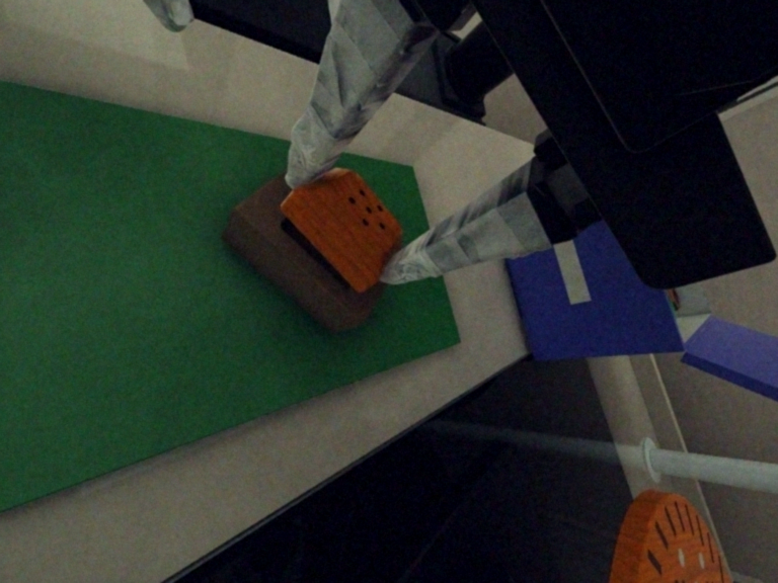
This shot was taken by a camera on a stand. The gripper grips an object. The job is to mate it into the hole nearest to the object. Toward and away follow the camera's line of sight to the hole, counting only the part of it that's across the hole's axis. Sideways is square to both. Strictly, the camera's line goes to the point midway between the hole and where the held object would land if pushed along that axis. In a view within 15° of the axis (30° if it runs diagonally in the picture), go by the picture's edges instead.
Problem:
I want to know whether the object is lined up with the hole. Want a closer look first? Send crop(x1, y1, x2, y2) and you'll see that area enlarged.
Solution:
crop(140, 120, 410, 390)
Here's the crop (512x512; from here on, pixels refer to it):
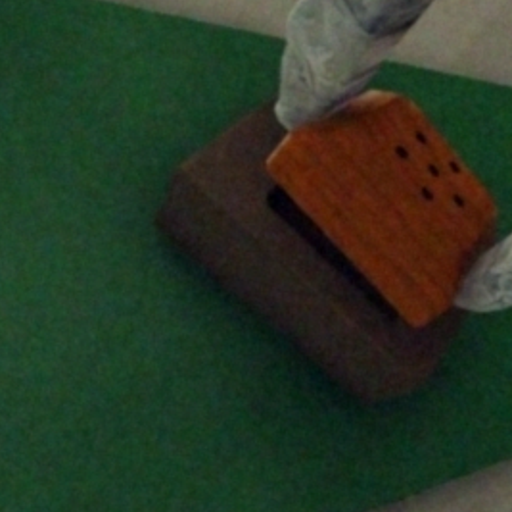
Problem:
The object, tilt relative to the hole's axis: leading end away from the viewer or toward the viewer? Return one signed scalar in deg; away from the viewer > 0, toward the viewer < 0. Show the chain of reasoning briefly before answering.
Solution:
Leading end at x=378, y=219
10 mm back along its center line: x=406, y=194
If it were straight, that would be at x=400, y=201
The difference has a component of 9.3 px away from the viewer
At about 3.59 px/mm, that's 9.3 / 3.59 = 2.6 mm
Its back end leans asin(2.6 / 10) = 15° that way, so its leading end points toward the viewer
So: -15
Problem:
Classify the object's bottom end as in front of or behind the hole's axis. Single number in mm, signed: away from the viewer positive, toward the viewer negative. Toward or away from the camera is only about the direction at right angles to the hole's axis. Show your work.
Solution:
Leading end at x=378, y=219, hole at x=375, y=221
Gap along the axis ≈ 15.4 mm
Pushed straight in, it lands at x=349, y=243
Its miss has a component of 34.3 px toward the viewer
Scale that way ≈ 3.26 px/mm
Offset = 34.3 / 3.26 = 10.5 mm
So: -10.5
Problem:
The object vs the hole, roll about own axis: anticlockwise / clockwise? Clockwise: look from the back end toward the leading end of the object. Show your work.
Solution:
Across its leading end, its midline runs from x=309, y=142 to x=442, y=290
Matched to the hole, that would run from x=305, y=145 to x=444, y=285
So it's rolled about 5° clockwise
So: clockwise
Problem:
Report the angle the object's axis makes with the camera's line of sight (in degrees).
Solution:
52°
